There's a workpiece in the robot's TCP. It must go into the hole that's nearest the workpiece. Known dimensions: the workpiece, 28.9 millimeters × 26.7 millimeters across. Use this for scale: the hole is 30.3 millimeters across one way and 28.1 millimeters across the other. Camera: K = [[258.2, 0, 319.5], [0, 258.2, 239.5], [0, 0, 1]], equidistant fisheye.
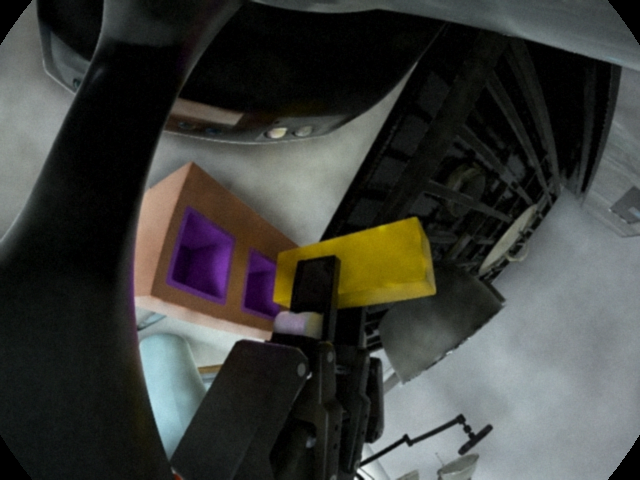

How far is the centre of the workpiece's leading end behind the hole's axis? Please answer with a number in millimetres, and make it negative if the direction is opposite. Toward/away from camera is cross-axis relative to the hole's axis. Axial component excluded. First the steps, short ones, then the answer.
Leading end at (290, 283), hole at (264, 286)
Gap along the axis ≈ 7.5 mm
Pushed straight in, it lands at (279, 284)
Its miss has a component of 15.0 px away from the viewer
Scale that way ≈ 1.04 px/mm
Offset = 15.0 / 1.04 = 14.4 mm
Answer: 14.4
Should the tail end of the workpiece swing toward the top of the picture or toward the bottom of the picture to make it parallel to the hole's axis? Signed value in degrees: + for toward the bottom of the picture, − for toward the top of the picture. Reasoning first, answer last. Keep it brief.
Leading end at (290, 283)
50 mm back along its center line: (370, 268)
If it were straight, that would be at (374, 272)
The difference has a component of 3.9 px toward the top of the picture
At about 2.02 px/mm, that's 3.9 / 2.02 = 1.9 mm
Its tail end leans asin(1.9 / 50) = 2° that way, so its leading end points toward the bottom of the picture
Answer: 2
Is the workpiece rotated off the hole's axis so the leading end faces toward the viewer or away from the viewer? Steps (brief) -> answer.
If it were straight, the workpiece would be seen about 57° from end-on
It's seen about 52° from end-on
Its tail end leans 57 - 52 = 5° toward the viewer, so its leading end points away from the viewer
Answer: Away
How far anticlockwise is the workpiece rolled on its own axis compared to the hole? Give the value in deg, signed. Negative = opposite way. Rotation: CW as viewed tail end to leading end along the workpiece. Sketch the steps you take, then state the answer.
Across its leading end, its midline runs from (287, 307) to (292, 261)
Matched to the hole, that would run from (288, 308) to (291, 260)
So it's rolled about 1° clockwise
Answer: -1
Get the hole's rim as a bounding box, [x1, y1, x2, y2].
[243, 251, 281, 318]
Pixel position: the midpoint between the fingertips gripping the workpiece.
(334, 270)
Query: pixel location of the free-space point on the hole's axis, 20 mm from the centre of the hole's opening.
(295, 282)
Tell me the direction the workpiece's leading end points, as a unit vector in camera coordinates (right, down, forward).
[-0.84, 0.23, 0.49]
